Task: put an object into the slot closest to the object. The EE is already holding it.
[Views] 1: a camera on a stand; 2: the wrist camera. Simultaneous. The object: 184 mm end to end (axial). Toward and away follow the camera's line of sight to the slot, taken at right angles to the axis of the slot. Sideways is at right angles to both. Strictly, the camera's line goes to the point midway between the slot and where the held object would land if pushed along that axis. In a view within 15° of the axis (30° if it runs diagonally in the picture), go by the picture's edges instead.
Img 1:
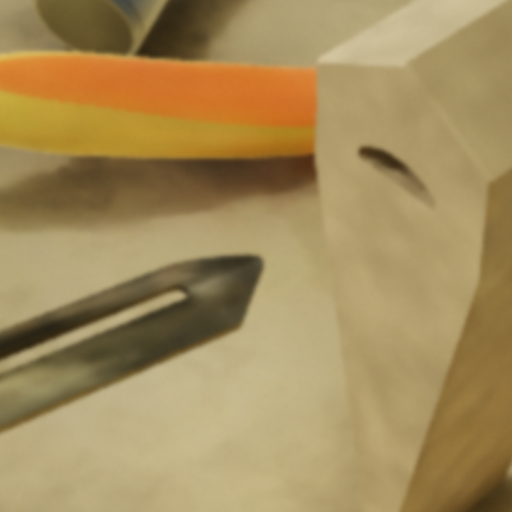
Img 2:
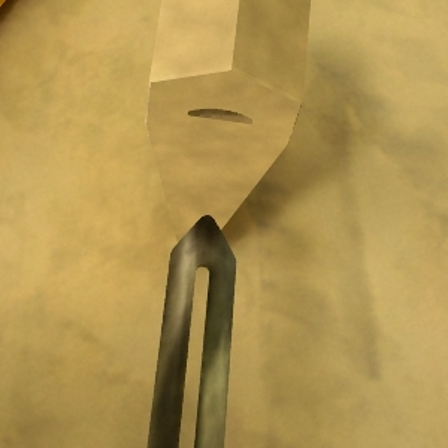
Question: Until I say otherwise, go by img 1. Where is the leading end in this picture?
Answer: [261, 260]

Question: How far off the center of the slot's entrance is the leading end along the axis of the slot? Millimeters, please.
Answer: 17 mm

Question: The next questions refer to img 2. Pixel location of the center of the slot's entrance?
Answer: [221, 114]

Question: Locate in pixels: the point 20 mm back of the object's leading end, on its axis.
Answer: [194, 331]

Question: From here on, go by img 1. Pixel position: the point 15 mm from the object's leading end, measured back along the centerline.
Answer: [134, 317]

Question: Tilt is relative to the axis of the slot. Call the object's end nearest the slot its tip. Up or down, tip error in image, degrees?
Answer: Down 8°

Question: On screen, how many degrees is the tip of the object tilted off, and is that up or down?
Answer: 8°, down

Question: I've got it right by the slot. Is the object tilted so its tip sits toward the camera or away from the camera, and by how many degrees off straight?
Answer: Tip away from the camera, 10°

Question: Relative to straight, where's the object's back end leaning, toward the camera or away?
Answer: It's leaning toward the camera.

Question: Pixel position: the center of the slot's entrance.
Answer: [396, 171]

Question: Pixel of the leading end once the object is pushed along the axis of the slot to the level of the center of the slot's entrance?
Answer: [395, 172]

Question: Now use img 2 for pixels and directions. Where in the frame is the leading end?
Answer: [208, 216]

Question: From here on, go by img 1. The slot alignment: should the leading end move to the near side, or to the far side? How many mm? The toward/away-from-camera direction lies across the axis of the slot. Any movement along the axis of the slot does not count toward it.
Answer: 0 mm

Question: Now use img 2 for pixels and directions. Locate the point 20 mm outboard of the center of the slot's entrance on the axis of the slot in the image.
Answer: [207, 231]

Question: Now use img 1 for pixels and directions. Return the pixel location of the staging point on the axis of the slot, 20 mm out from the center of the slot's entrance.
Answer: [242, 273]

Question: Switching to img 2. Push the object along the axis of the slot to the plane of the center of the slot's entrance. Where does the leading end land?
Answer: [219, 115]
